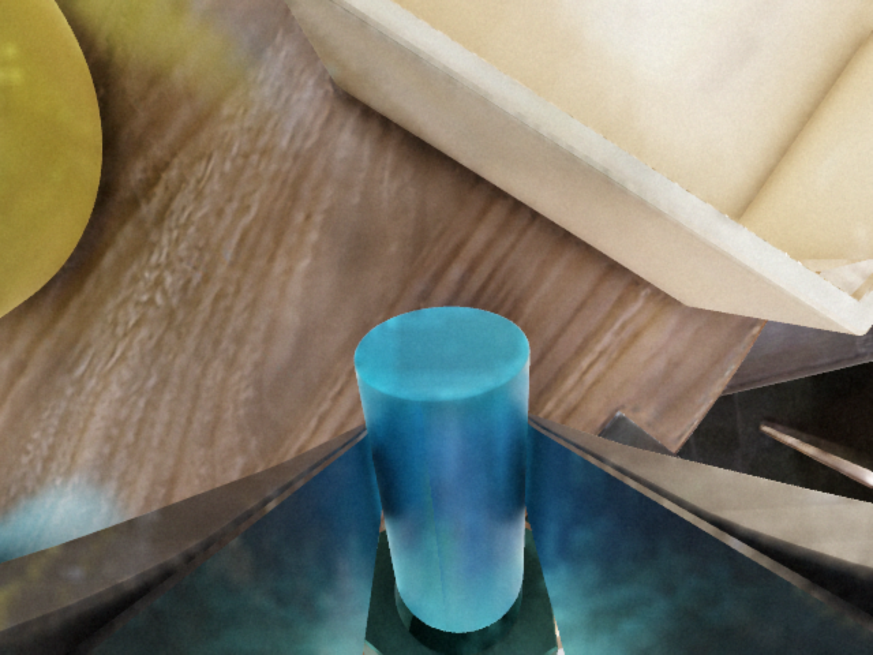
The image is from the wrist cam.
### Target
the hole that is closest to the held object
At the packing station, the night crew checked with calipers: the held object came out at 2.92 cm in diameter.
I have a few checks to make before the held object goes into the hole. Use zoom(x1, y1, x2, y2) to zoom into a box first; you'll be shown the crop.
zoom(210, 175, 690, 655)
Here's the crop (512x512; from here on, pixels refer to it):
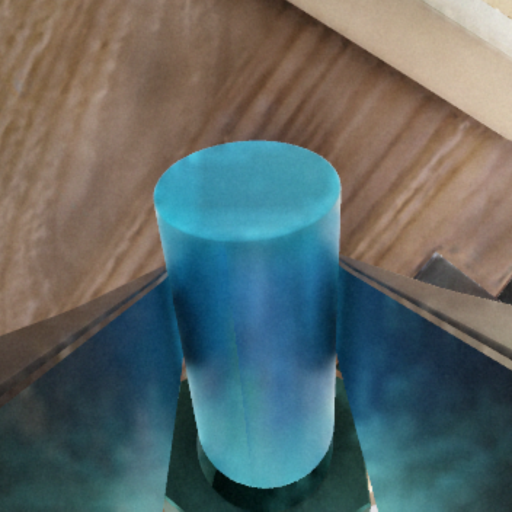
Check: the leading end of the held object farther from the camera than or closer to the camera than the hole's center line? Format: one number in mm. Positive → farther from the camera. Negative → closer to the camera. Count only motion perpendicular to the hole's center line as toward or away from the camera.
0
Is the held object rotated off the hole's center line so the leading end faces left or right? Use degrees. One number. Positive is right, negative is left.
-1
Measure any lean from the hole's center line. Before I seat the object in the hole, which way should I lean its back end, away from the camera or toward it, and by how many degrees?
Toward the camera, by 4 degrees.
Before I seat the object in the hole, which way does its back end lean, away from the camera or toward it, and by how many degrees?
Away from the camera, by 4 degrees.
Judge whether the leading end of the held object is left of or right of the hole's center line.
Right
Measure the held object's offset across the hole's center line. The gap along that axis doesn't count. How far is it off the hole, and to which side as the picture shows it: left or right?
1 mm to the right
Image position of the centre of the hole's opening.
(264, 434)
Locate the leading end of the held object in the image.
(265, 417)
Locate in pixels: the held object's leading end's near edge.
(273, 489)
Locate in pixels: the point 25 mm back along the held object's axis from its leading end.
(258, 335)
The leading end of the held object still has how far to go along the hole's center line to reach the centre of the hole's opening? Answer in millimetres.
7 mm
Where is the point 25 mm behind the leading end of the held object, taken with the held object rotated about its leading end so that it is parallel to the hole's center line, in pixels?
(257, 343)
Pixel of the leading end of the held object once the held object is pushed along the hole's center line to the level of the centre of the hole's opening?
(266, 433)
